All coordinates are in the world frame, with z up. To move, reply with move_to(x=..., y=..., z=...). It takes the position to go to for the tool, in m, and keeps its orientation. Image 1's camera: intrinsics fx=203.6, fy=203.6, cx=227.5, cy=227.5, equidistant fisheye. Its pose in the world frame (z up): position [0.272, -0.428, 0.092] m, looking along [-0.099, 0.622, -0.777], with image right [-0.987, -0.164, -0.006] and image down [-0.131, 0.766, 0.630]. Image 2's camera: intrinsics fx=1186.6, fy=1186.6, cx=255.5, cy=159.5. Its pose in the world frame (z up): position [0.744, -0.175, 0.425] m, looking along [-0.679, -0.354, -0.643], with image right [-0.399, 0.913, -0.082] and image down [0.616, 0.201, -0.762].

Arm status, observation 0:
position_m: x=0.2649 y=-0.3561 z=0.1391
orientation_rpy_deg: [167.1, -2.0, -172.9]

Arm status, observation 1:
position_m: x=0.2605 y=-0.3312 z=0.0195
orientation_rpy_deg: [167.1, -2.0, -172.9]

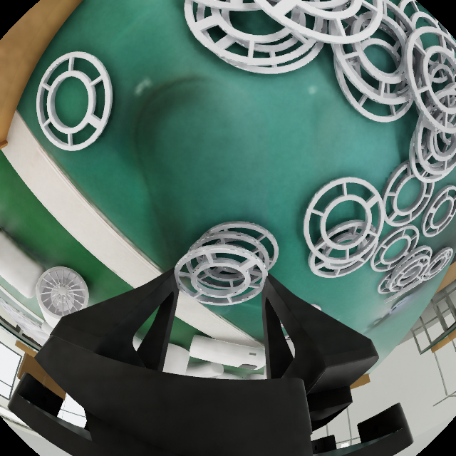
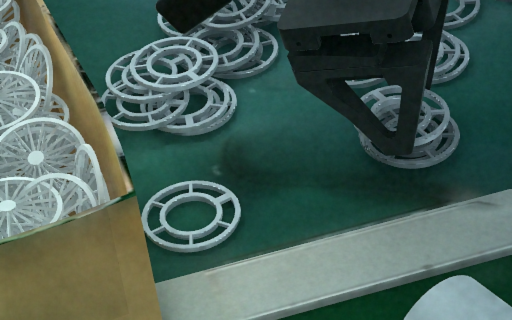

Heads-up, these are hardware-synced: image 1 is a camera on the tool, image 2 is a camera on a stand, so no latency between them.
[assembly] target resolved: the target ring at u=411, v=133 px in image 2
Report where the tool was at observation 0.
x=0.2649 y=-0.3561 z=0.1391

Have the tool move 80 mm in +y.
move_to(x=0.2605, y=-0.2512, z=0.0195)

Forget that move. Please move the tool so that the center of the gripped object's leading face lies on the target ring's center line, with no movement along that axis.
move_to(x=0.2559, y=-0.3266, z=0.0195)
